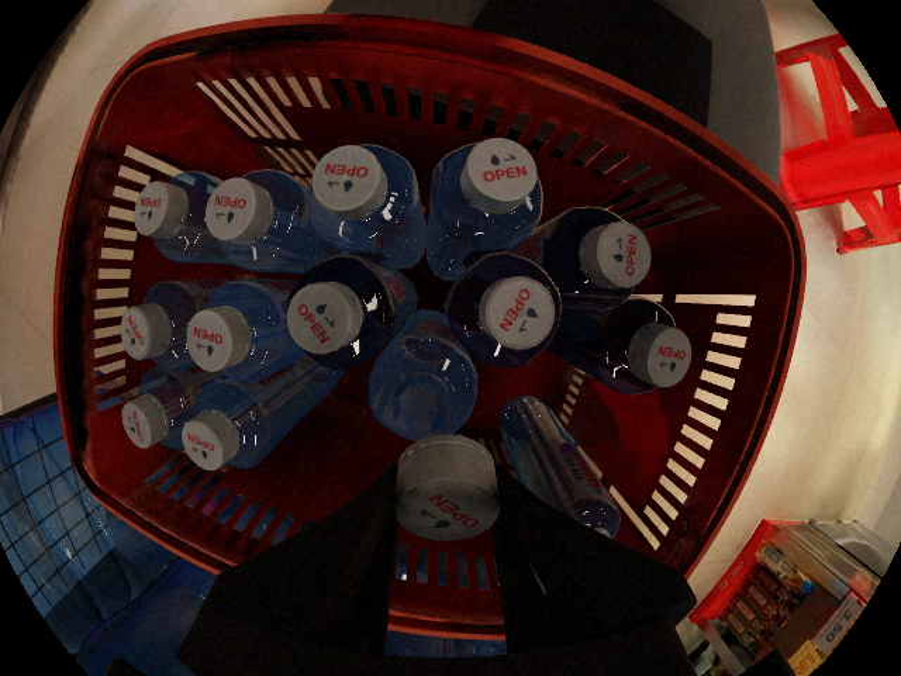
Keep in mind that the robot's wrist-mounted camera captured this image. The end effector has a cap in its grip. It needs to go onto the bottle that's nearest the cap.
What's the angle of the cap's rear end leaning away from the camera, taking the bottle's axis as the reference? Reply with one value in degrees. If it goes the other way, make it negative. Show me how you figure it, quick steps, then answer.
If it were straight, the cap would be seen about 31° from end-on
It's seen about 46° from end-on
Its rear end leans 46 - 31 = 15° farther from the camera, so its leading end points closer to the camera
Answer: 15

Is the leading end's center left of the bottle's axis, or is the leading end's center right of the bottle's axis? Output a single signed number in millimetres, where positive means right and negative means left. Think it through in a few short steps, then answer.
Leading end at (446, 469), bottle at (420, 410)
Gap along the axis ≈ 43.6 mm
Pushed straight on, it lands at (443, 420)
Its miss has a component of 23.9 px right
Scale that way ≈ 2.22 px/mm
Offset = 23.9 / 2.22 = 10.8 mm
Answer: 10.8

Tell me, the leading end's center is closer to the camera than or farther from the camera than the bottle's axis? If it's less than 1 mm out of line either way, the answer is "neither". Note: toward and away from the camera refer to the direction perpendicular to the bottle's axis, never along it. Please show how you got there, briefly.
Leading end at (446, 469), bottle at (420, 410)
Gap along the axis ≈ 43.6 mm
Pushed straight on, it lands at (443, 420)
Its miss has a component of 9.1 px farther from the camera
Scale that way ≈ 2.05 px/mm
Offset = 9.1 / 2.05 = 4.4 mm
Answer: Farther

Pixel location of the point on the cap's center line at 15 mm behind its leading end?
(447, 504)

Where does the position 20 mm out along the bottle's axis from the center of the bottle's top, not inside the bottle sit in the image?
(417, 428)

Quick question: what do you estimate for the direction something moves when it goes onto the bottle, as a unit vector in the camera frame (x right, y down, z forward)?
[-0.04, -0.15, 0.99]
